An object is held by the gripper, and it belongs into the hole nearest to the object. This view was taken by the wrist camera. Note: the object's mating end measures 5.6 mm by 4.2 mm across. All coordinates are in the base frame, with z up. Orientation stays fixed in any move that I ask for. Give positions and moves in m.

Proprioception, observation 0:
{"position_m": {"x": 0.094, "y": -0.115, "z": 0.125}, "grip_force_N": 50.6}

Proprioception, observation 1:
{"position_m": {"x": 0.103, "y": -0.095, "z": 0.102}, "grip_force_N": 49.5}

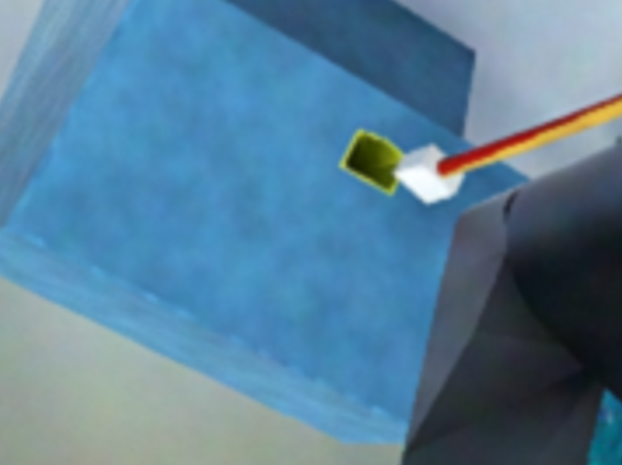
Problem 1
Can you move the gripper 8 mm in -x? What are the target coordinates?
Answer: {"x": 0.095, "y": -0.095, "z": 0.102}

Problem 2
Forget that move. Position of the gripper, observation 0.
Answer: {"x": 0.094, "y": -0.115, "z": 0.125}

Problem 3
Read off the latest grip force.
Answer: 49.5 N

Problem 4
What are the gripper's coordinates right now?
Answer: {"x": 0.103, "y": -0.095, "z": 0.102}
